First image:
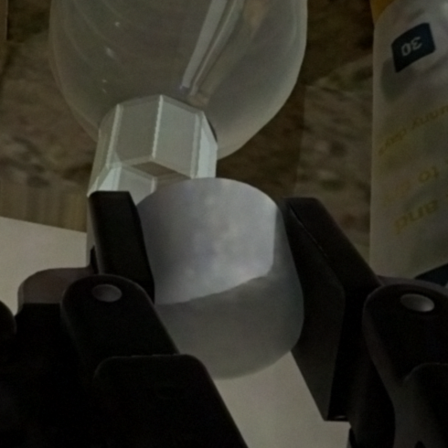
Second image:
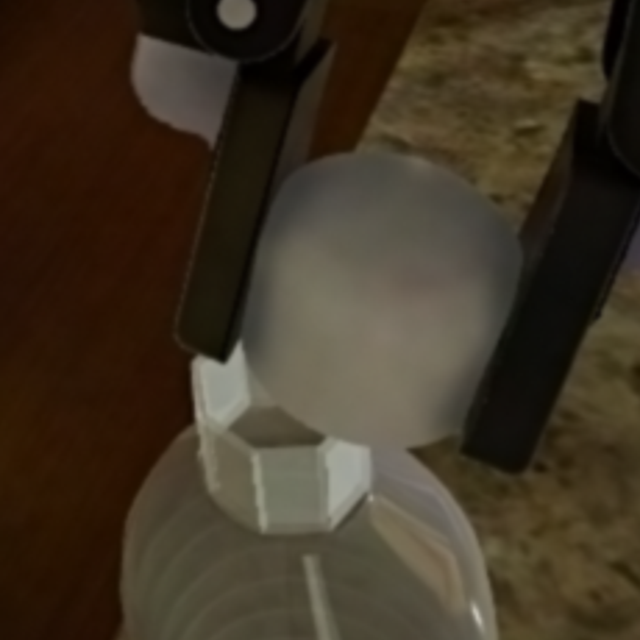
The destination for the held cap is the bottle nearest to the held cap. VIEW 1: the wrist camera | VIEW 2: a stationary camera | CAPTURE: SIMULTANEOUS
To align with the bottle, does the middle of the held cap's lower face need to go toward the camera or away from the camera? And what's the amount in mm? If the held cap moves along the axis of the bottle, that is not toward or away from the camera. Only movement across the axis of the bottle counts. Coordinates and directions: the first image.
Away, 2.2 mm

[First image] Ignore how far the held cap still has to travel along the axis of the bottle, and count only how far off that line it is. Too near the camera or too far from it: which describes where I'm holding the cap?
Too near the camera.

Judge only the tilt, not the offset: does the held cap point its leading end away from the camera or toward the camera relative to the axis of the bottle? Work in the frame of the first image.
Away

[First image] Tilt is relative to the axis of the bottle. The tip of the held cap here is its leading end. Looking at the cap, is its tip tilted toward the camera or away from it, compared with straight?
away

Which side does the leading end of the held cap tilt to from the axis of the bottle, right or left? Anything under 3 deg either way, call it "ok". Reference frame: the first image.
Left

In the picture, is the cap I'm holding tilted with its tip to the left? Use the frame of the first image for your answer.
Yes
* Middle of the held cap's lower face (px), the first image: (201, 237)
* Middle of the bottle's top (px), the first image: (148, 201)
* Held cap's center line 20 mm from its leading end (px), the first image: (218, 325)
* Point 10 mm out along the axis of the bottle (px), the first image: (143, 240)
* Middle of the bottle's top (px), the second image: (275, 384)
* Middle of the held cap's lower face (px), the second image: (358, 345)
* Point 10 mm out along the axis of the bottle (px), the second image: (271, 336)
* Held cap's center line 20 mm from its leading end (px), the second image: (391, 237)
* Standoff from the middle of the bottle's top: 9.5 mm
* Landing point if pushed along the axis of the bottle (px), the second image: (359, 391)
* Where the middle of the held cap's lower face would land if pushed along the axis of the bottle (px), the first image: (204, 200)

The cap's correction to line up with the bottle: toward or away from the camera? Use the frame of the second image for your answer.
Away

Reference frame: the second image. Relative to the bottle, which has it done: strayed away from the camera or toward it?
toward
